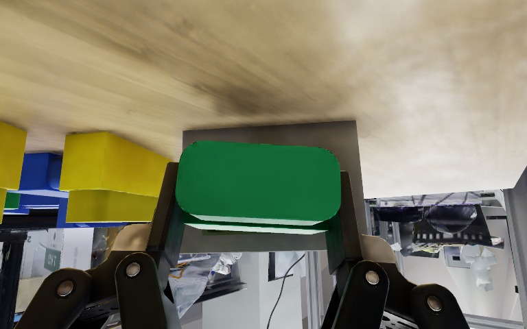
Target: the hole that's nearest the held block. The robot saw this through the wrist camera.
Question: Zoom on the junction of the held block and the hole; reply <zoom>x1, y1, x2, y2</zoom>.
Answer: <zoom>200, 100, 370, 270</zoom>
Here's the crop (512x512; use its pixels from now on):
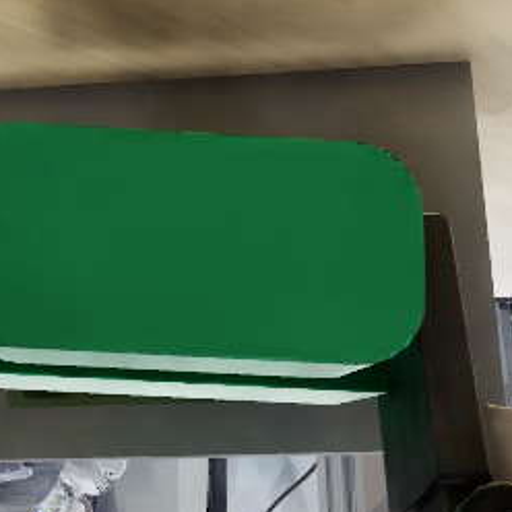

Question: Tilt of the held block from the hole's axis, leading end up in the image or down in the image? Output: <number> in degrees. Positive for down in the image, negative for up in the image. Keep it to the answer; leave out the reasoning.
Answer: 5

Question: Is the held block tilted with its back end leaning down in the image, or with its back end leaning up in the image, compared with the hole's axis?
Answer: up

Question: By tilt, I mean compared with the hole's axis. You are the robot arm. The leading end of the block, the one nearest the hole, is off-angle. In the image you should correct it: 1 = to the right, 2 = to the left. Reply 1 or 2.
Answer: 1

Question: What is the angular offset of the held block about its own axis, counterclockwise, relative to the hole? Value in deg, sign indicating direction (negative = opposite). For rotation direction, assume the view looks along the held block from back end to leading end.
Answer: -4

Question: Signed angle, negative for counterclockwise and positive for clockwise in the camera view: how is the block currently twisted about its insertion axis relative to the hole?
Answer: 4°

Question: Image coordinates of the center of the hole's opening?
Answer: [176, 314]

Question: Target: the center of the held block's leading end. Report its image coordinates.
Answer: [171, 311]

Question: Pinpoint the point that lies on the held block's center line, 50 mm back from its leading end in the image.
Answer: [178, 253]

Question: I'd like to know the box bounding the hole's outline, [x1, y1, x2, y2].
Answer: [23, 230, 339, 399]

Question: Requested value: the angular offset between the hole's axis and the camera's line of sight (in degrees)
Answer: 7°

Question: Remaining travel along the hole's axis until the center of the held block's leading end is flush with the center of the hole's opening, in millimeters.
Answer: Can't tell exactly when looking along the axis: about 10 to 28 mm. A side view would help.

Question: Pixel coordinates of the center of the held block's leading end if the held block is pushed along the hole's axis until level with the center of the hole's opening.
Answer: [179, 315]
